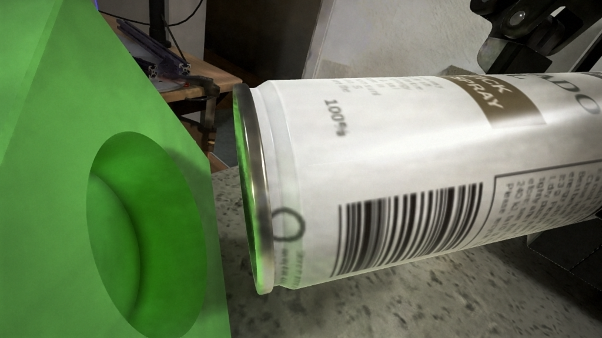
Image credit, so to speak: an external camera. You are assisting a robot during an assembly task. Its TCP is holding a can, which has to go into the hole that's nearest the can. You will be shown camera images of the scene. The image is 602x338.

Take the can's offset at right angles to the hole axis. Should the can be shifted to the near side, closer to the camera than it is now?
No

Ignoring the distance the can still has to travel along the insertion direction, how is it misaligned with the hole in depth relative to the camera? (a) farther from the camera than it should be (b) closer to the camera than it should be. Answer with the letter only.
b

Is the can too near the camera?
Yes

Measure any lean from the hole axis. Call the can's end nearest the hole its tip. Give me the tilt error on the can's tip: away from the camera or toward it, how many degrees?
Toward the camera, 11.8°

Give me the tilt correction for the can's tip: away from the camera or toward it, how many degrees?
Away from the camera, 11.8°

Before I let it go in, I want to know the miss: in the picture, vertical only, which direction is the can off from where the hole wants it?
Up

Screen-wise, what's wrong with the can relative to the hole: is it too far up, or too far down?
It's too far up on the screen.

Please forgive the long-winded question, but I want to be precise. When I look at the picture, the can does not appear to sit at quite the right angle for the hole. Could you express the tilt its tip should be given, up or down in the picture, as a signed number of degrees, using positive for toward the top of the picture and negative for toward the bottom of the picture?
-9.3°
